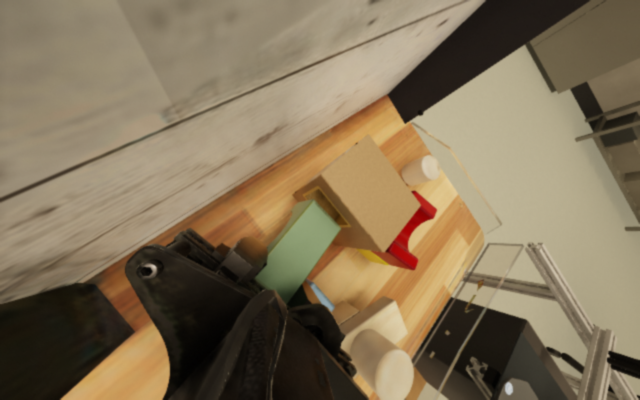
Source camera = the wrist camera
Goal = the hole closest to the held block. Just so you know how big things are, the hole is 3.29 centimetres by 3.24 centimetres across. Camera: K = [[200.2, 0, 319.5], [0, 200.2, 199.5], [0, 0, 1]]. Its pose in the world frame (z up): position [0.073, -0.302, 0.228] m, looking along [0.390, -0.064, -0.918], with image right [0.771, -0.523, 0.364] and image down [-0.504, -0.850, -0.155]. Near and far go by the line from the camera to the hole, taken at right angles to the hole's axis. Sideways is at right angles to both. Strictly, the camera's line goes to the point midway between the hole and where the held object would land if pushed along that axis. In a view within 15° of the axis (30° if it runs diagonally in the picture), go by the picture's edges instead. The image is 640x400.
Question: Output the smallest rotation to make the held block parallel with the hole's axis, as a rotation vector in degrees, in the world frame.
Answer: [0, -1, -7]
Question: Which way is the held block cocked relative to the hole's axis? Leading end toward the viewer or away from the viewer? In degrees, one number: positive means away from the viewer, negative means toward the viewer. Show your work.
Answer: If it were straight, the held block would be seen about 71° from end-on
It's seen about 71° from end-on
Its back end leans 71 - 71 = 0°
Answer: 0
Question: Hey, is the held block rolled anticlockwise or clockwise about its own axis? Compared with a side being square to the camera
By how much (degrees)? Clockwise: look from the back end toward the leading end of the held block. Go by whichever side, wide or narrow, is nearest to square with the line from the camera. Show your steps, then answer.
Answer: Across its leading end, its midline runs from x=305, y=200 to x=332, y=227
Square to the camera, that would run from x=303, y=201 to x=334, y=226
So it's rolled about 20° clockwise
Answer: 20° clockwise
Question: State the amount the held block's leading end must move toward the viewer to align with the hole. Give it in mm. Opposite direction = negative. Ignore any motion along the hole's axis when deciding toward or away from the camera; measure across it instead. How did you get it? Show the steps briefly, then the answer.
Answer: Leading end at x=319, y=214, hole at x=324, y=209
Gap along the axis ≈ 6.8 mm
Pushed straight in, it lands at x=325, y=208
Its miss has a component of 1.3 px toward the viewer
Scale that way ≈ 0.48 px/mm
Offset = 1.3 / 0.48 = 2.7 mm
Answer: -2.7
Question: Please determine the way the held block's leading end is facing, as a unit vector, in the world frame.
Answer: [0.96, 0.27, -0.03]
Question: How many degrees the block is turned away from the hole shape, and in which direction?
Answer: 6° clockwise
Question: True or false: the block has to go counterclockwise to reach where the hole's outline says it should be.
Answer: True.
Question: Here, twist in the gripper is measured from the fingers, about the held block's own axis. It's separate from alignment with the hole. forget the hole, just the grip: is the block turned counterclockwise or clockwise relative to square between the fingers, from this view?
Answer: clockwise
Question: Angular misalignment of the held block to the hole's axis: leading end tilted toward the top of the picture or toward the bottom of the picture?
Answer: Up
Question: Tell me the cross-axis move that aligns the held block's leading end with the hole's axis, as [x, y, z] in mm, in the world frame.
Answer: [0.1, -0.9, -2.5]
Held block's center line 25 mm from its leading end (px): x=297, y=240
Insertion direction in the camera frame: [0.68, -0.63, 0.38]
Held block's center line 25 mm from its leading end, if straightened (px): x=294, y=237
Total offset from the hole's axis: 2.7 mm
